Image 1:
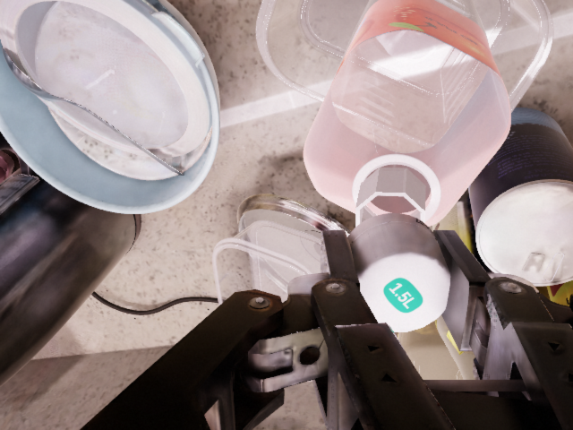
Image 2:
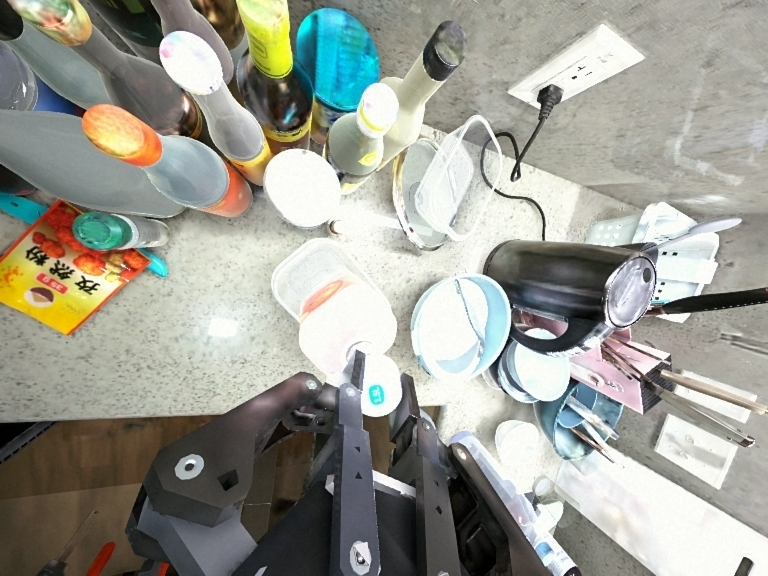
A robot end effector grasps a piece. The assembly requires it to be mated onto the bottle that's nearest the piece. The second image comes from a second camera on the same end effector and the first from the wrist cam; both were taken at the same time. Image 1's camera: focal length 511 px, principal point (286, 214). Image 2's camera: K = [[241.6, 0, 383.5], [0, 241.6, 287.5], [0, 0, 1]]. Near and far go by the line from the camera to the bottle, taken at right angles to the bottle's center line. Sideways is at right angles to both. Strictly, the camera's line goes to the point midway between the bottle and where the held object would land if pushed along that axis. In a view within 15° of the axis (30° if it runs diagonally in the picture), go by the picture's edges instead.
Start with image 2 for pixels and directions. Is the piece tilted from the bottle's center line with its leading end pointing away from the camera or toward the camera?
away

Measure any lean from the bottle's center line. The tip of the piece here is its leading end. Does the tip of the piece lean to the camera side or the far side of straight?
It leans to the far side, by 8°.

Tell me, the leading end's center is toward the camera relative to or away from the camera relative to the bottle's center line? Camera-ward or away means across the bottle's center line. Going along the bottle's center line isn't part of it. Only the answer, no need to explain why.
toward

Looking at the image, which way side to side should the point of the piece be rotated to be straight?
Left

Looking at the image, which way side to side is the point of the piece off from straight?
Right

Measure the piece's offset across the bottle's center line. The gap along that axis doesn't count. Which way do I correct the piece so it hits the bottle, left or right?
left

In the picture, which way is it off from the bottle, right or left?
right
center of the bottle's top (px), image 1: (389, 221)
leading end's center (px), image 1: (389, 254)
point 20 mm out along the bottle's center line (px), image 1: (385, 256)
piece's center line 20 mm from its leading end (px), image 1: (401, 290)
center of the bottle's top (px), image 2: (368, 367)
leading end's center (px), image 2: (375, 375)
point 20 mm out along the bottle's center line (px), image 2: (376, 383)
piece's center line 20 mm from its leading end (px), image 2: (376, 393)
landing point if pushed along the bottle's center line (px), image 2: (369, 364)
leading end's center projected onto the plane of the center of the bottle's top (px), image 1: (392, 227)

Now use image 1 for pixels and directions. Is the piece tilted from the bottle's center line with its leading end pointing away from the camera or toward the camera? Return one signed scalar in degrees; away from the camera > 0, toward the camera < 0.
5

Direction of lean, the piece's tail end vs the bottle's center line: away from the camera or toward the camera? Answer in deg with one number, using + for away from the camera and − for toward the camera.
-5

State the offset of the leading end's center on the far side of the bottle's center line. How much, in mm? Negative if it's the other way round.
3

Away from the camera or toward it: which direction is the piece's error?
Away from the camera.
